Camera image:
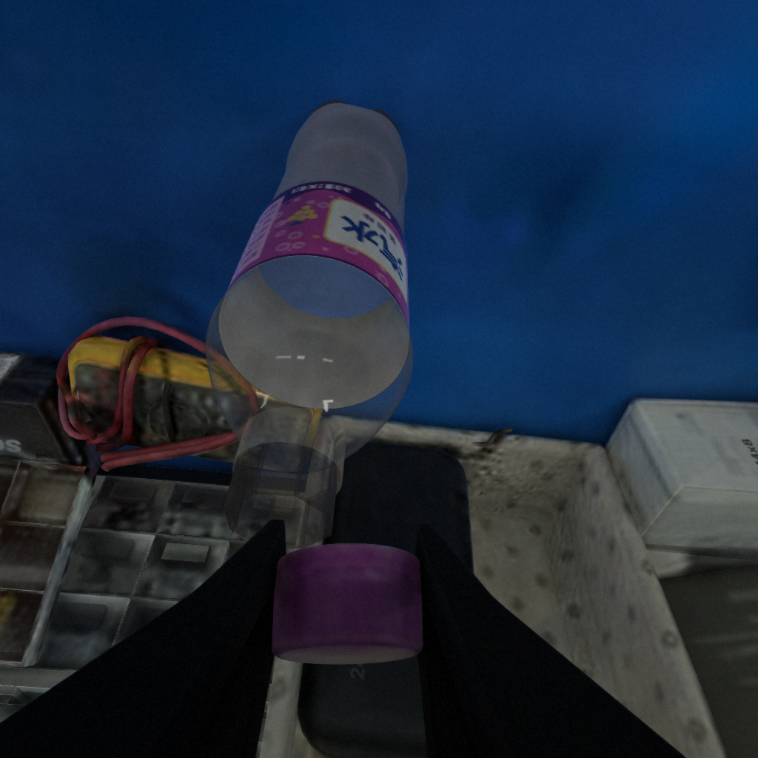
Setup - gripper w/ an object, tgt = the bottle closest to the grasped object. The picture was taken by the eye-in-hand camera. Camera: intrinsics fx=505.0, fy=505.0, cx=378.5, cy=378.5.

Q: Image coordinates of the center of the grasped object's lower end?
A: (348, 565)
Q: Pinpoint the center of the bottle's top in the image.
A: (279, 521)
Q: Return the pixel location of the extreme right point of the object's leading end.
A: (418, 566)
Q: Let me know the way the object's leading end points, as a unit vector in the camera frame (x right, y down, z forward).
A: [-0.02, -0.81, 0.58]
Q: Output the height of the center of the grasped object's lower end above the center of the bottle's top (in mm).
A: 8 mm
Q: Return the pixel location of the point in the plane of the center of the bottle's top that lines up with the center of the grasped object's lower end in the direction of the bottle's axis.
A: (351, 529)
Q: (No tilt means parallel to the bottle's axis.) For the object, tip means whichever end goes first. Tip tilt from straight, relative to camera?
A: 11° toward the camera.
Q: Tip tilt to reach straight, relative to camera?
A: 11° away from the camera.
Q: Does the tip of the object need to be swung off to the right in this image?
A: Yes.
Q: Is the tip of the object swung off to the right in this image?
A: No.
